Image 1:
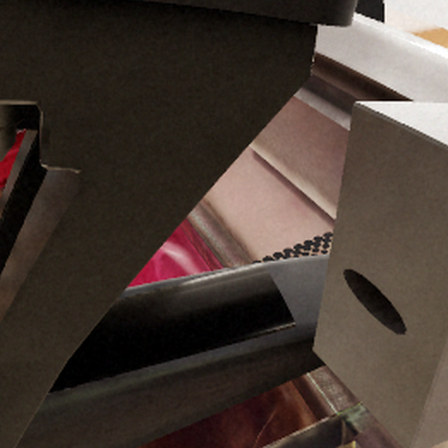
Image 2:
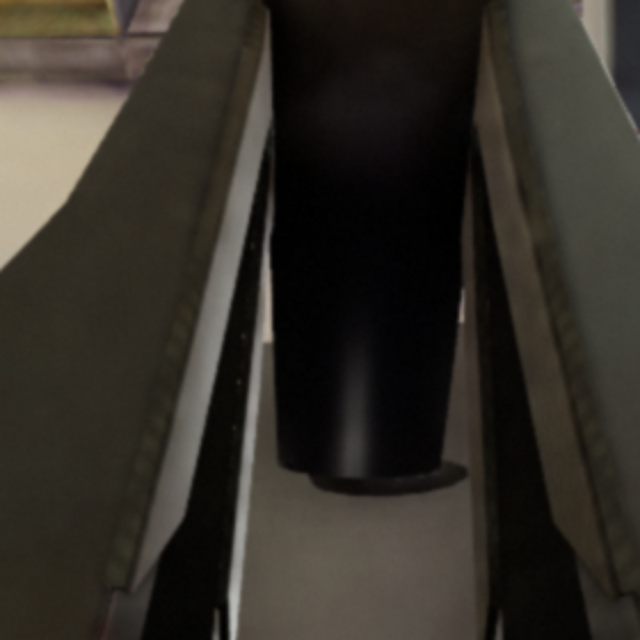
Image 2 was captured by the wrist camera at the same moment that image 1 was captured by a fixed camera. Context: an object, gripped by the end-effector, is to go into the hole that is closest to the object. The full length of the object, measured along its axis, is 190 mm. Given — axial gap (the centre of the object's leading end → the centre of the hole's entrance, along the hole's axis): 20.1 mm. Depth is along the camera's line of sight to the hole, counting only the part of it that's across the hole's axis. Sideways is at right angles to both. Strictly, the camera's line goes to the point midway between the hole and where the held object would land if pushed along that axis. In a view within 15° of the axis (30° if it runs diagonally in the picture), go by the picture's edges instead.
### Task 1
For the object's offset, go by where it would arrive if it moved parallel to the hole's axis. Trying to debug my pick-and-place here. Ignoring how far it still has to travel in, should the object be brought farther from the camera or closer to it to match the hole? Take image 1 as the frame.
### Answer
Farther
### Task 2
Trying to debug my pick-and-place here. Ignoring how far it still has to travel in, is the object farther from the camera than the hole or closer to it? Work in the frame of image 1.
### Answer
Closer
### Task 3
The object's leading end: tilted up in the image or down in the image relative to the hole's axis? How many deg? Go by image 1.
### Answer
up, 3.1°
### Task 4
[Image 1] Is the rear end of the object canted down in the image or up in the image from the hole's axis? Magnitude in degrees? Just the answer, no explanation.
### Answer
down, 3.1°
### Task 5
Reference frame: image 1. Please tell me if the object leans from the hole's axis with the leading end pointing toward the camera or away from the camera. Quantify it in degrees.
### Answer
toward, 15.3°
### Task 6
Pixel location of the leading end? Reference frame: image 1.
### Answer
(277,293)
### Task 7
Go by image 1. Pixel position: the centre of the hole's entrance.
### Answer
(373,300)
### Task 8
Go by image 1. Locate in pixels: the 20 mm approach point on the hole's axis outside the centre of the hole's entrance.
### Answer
(273,321)
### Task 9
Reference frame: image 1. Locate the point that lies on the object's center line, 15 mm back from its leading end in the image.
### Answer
(181,317)
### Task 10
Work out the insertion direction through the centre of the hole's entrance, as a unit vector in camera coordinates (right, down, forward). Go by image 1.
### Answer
[0.90, -0.19, 0.39]
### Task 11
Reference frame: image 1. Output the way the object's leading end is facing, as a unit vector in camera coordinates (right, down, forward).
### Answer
[0.96, -0.25, 0.14]
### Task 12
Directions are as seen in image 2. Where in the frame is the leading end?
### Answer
(359,466)
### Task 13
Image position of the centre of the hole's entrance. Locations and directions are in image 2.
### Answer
(386,476)
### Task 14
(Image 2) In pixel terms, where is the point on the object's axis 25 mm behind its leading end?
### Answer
(364,332)
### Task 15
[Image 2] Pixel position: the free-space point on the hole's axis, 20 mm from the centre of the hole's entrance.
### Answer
(360,422)
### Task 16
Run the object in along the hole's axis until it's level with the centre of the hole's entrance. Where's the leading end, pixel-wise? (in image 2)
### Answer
(386,517)
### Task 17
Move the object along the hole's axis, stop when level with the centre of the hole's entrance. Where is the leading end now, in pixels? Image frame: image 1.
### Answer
(380,273)
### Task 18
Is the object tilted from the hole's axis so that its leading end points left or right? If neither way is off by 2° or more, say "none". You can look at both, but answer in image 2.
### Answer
left
